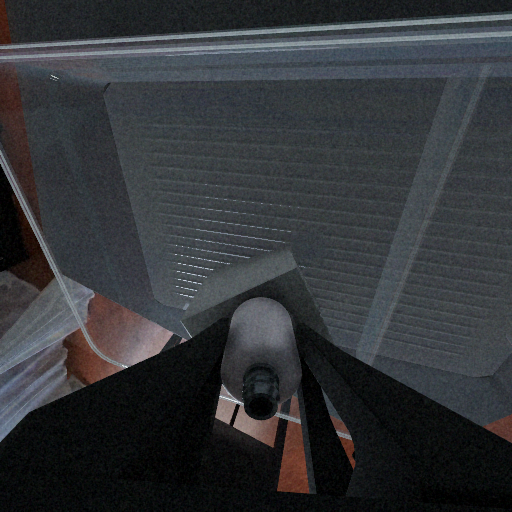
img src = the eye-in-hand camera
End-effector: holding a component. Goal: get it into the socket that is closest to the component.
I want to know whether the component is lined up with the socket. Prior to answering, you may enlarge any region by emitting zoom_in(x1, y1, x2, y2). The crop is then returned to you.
zoom_in(150, 240, 370, 460)
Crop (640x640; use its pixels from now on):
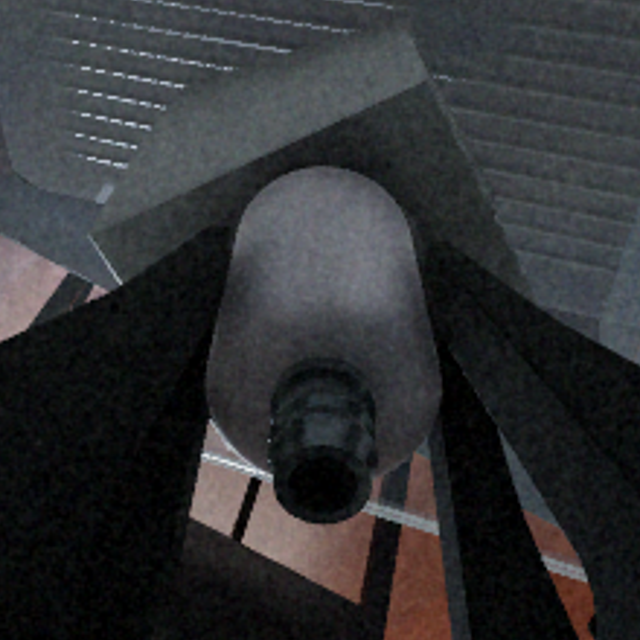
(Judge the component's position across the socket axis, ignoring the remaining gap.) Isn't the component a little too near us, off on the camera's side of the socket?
Yes
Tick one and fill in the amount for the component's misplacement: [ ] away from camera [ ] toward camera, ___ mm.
Toward camera, 4.4 mm
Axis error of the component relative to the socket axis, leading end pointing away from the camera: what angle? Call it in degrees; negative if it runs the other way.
1
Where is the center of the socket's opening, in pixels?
(332, 260)
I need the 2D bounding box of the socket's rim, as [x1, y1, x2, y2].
[242, 178, 423, 337]
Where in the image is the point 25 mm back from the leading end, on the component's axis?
(323, 334)
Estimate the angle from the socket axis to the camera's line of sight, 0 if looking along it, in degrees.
32
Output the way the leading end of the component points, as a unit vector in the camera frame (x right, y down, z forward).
[0.02, -0.26, 0.96]
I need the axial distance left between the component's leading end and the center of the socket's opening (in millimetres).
1.2
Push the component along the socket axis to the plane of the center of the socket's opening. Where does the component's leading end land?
(323, 238)
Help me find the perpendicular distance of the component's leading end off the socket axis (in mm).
4.7
